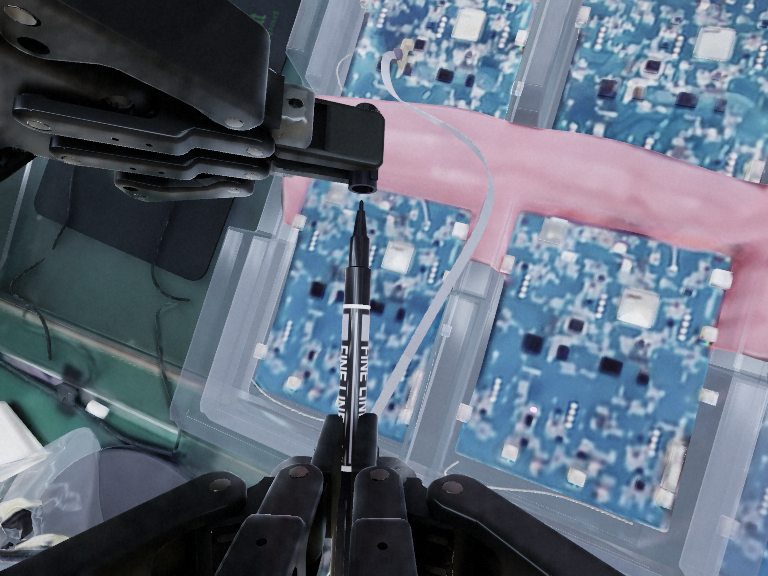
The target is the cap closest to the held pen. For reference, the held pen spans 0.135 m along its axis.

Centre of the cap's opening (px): (362, 189)
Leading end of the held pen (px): (361, 199)
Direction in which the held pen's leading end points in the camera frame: [0.04, -0.99, 0.12]
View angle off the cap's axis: 70°
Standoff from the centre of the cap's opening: 3.7 mm
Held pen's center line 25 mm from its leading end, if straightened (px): (357, 265)
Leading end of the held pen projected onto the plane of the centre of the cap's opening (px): (362, 190)
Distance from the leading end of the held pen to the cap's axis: 1.8 mm
